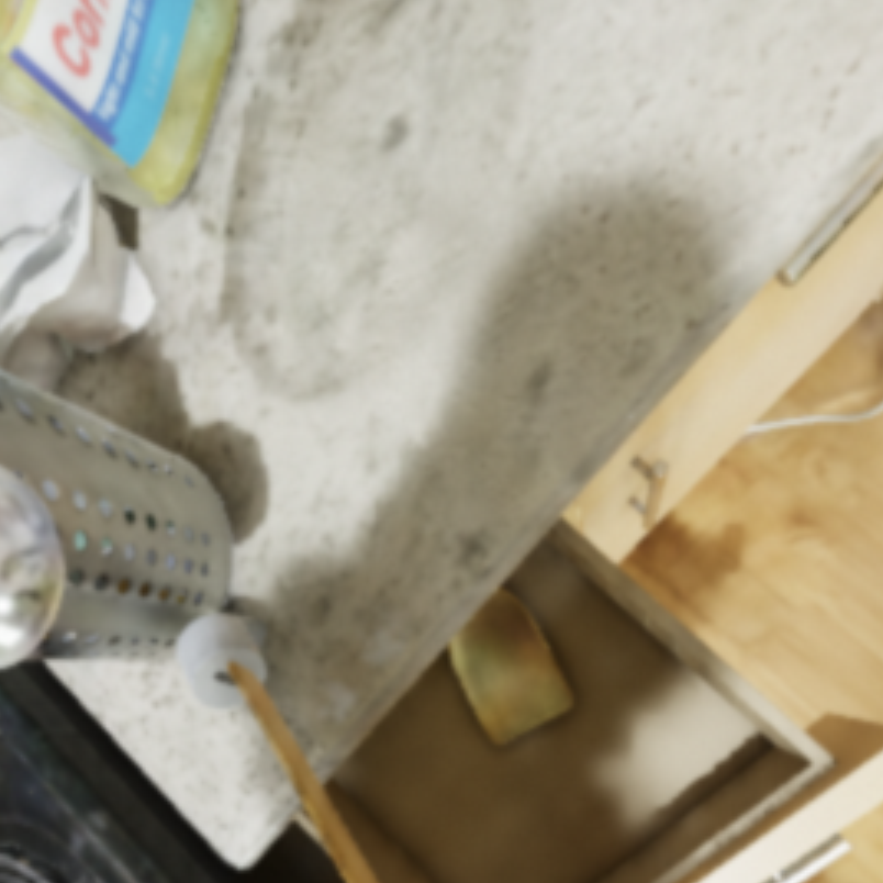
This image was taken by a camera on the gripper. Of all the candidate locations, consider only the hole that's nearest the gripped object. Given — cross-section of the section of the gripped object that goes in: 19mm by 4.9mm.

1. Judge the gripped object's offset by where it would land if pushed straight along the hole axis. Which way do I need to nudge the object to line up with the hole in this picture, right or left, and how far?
Left, 7 mm
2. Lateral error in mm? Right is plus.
7 mm
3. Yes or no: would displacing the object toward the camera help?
No
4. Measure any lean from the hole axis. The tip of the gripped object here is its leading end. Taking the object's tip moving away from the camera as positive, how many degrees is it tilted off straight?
11°
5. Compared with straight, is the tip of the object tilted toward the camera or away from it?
The tip is tilted 11° away from the camera.
